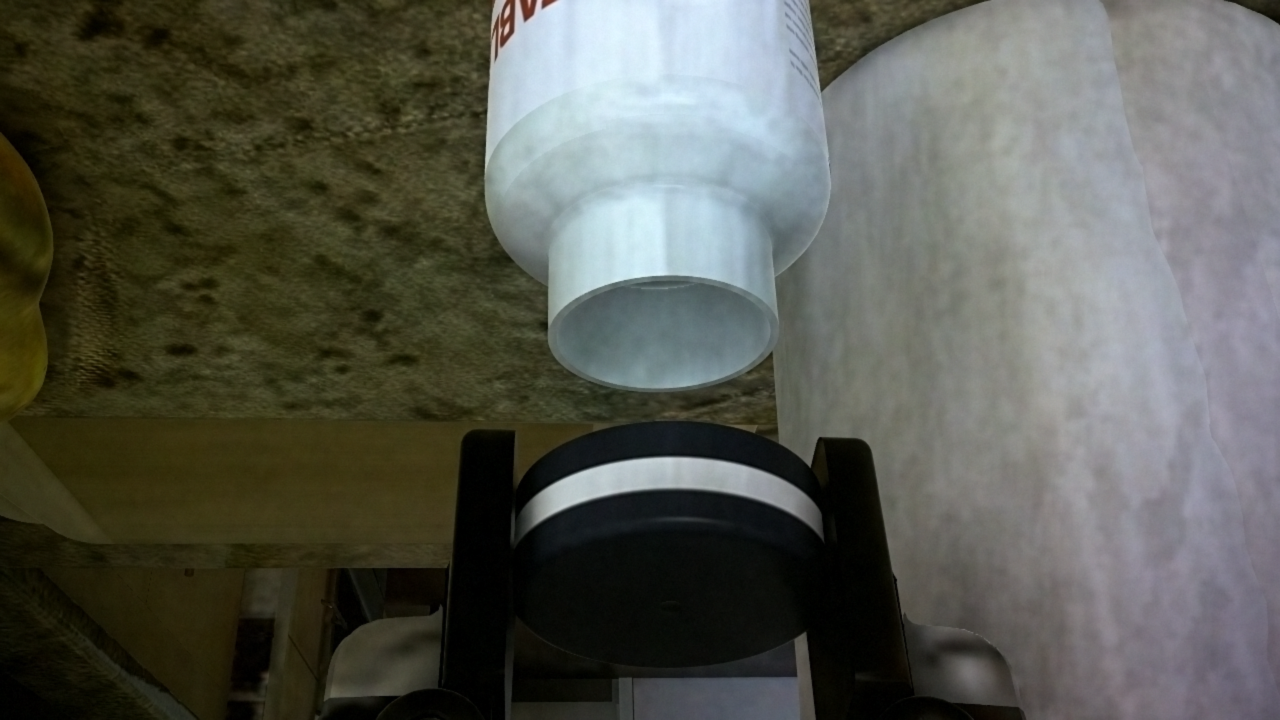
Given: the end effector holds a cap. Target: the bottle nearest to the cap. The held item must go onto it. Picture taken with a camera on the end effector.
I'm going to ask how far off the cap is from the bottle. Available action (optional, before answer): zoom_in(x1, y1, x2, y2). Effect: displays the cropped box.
zoom_in(380, 120, 930, 670)
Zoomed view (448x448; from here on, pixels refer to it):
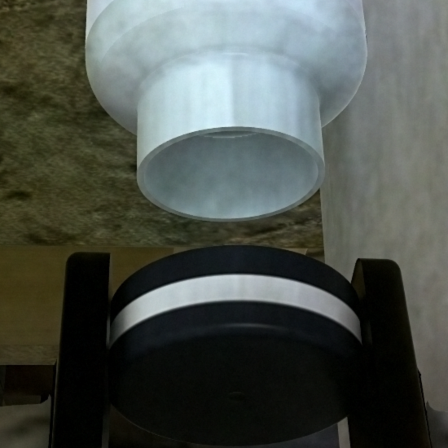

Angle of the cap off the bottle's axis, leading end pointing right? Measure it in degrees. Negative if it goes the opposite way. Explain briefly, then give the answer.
Leading end at [234, 313]
10 mm back along its center line: [236, 370]
If it were straight, that would be at [237, 373]
The difference has a component of 1.1 px left
At about 6.5 px/mm, that's 1.1 / 6.5 = 0.2 mm
Its back end leans asin(0.2 / 10) = 1° that way, so its leading end points right
Final answer: +1

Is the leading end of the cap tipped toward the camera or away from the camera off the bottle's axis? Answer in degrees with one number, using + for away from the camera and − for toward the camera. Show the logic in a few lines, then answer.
If it were straight, the cap would be seen about 68° from end-on
It's seen about 59° from end-on
Its back end leans 68 - 59 = 9° toward the camera, so its leading end points away from the camera
Final answer: +9

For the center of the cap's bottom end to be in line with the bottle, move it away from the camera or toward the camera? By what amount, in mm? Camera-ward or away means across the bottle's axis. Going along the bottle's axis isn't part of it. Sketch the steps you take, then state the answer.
Leading end at [234, 313], bottle at [231, 177]
Gap along the axis ≈ 23.1 mm
Pushed straight on, it lands at [229, 187]
Its miss has a component of 9.6 px away from the camera
Scale that way ≈ 2.94 px/mm
Offset = 9.6 / 2.94 = 3.3 mm
Final answer: 3.3 mm toward

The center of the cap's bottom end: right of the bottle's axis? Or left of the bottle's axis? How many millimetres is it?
0.3 mm left

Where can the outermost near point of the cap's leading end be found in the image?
[232, 242]

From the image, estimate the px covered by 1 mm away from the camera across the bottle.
3.0

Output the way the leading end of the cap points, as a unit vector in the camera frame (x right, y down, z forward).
[0.00, -0.79, 0.61]

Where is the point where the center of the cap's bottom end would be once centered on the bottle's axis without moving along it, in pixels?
[236, 305]
